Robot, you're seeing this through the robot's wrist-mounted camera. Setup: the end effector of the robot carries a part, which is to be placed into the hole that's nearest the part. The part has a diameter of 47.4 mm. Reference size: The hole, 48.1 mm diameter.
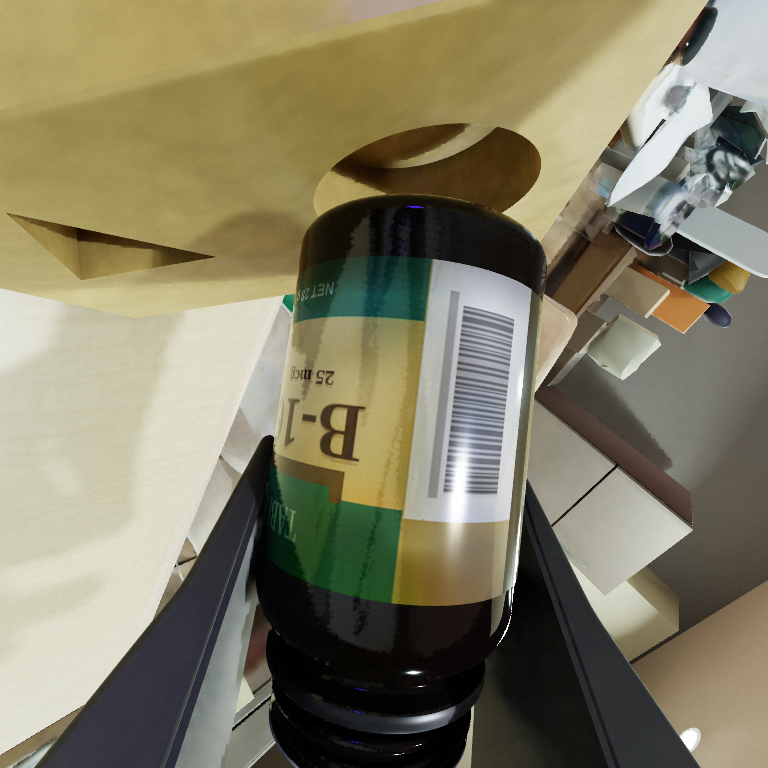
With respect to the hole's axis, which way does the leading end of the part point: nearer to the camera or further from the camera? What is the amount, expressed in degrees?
5 degrees further

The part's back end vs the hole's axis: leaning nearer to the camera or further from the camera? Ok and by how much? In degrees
5 degrees nearer

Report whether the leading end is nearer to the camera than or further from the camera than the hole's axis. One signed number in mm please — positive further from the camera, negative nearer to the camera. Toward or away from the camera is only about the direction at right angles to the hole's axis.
-6.7

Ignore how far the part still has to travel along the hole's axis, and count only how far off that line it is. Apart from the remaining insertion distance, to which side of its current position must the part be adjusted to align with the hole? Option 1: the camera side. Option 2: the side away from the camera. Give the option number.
2

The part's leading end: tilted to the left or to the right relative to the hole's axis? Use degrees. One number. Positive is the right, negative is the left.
13

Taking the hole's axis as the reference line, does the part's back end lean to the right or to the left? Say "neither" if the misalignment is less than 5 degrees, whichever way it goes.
Left

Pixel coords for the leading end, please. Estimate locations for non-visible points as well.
(422, 251)

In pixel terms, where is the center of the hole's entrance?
(424, 198)

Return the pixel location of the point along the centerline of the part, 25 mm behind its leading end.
(408, 373)

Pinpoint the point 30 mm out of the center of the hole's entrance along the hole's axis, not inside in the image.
(440, 334)

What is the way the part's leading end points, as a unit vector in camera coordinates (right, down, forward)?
[0.12, -0.99, 0.08]

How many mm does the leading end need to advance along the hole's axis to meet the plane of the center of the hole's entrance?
13.9 mm

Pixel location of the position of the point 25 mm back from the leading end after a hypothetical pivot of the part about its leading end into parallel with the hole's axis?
(436, 374)

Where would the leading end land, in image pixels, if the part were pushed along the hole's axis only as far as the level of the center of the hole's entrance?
(414, 184)
